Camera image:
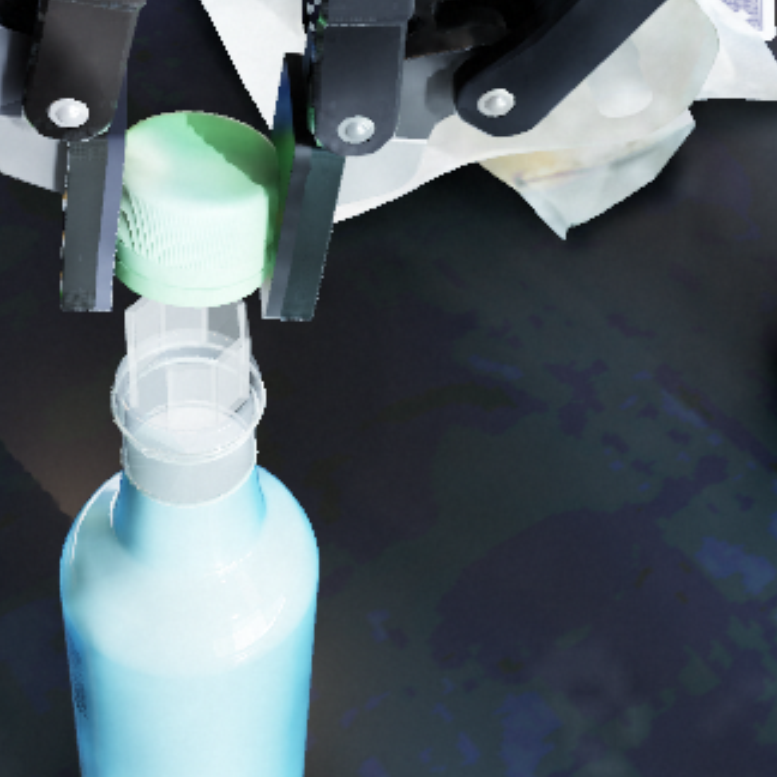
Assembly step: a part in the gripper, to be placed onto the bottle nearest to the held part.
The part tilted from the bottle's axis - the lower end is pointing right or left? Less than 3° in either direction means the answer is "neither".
Left

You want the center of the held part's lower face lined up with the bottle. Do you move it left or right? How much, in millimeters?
Left, 0.5 mm

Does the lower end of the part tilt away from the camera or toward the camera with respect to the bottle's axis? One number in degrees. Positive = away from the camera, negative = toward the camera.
-6

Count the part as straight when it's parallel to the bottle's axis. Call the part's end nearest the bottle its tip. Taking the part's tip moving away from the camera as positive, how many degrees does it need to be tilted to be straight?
6°

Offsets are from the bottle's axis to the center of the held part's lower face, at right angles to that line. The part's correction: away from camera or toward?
Away from the camera.

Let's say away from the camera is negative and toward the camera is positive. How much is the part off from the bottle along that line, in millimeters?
+2.0 mm

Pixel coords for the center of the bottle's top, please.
(187, 325)

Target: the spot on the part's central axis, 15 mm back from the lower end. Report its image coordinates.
(197, 176)

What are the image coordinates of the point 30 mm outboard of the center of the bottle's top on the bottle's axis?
(185, 189)

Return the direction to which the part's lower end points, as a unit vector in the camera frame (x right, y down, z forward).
[-0.21, 0.78, 0.60]

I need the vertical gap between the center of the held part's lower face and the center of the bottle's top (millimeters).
18.1 mm

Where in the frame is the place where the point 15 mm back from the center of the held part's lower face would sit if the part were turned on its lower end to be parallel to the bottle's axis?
(188, 182)

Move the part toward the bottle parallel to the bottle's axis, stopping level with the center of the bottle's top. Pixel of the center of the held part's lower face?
(190, 334)
